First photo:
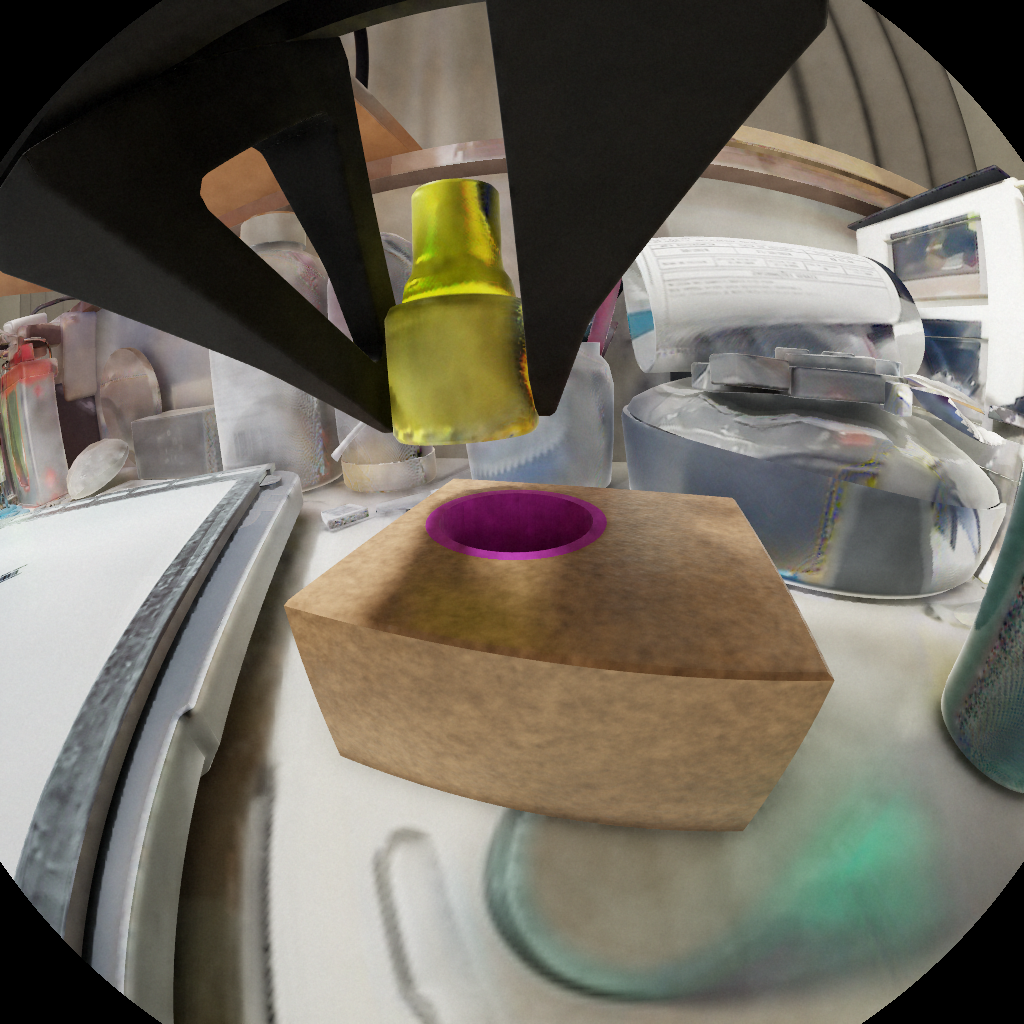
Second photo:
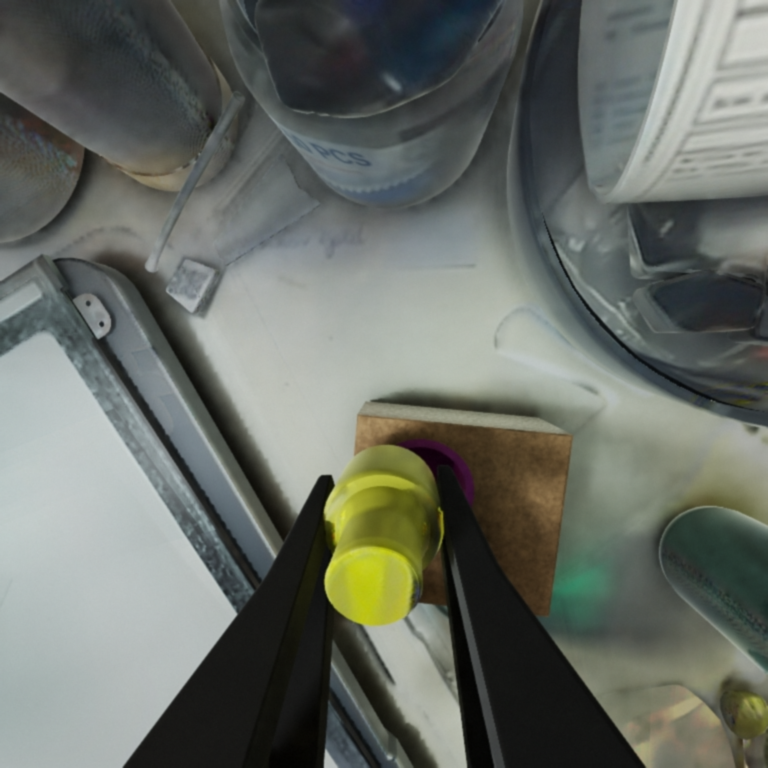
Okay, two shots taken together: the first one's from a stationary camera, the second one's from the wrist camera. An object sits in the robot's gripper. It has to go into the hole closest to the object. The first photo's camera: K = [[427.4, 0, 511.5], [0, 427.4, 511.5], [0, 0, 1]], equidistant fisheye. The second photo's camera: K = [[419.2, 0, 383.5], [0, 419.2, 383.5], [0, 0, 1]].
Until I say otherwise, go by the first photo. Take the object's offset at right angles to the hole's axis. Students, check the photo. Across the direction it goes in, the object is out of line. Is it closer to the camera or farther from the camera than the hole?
Farther

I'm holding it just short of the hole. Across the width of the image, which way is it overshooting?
To the left.
